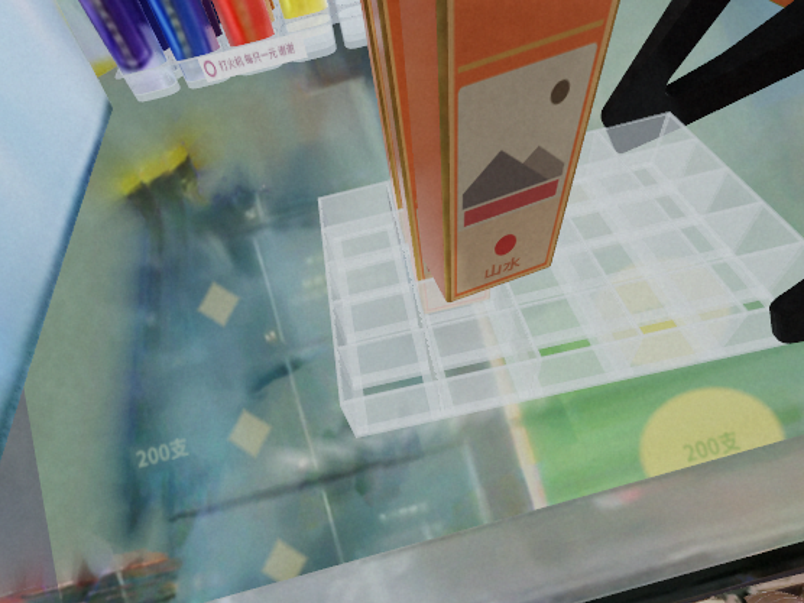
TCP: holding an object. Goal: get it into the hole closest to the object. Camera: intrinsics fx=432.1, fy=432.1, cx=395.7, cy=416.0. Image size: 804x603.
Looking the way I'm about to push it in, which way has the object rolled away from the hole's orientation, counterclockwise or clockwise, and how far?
Counterclockwise, 9°.

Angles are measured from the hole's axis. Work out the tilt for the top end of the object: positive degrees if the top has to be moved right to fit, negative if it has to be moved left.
-2°

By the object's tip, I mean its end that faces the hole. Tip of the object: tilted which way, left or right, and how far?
2° to the left

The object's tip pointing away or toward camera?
away

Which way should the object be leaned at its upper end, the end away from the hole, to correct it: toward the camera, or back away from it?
Back away from it

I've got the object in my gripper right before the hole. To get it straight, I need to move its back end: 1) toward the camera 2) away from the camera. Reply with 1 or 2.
2
